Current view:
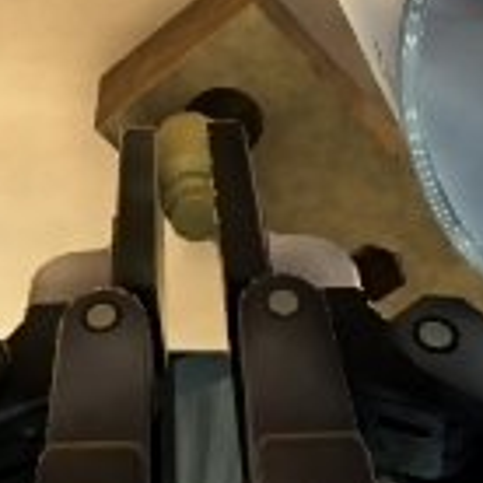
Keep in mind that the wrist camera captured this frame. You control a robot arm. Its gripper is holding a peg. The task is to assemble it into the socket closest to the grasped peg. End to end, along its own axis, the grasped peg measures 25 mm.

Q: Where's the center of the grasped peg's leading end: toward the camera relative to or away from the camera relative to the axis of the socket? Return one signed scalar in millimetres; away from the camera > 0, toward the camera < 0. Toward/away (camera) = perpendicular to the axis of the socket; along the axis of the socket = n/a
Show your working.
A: Leading end at (189, 142), socket at (222, 123)
Gap along the axis ≈ 2.2 mm
Pushed straight in, it lands at (188, 136)
Its miss has a component of 9.5 px away from the camera
Scale that way ≈ 4.64 px/mm
Offset = 9.5 / 4.64 = 2.0 mm
Answer: 2.0
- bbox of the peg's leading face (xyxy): [153, 110, 225, 174]
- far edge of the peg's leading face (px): (192, 174)
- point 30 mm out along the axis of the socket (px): (236, 218)
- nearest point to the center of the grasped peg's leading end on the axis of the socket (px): (223, 129)
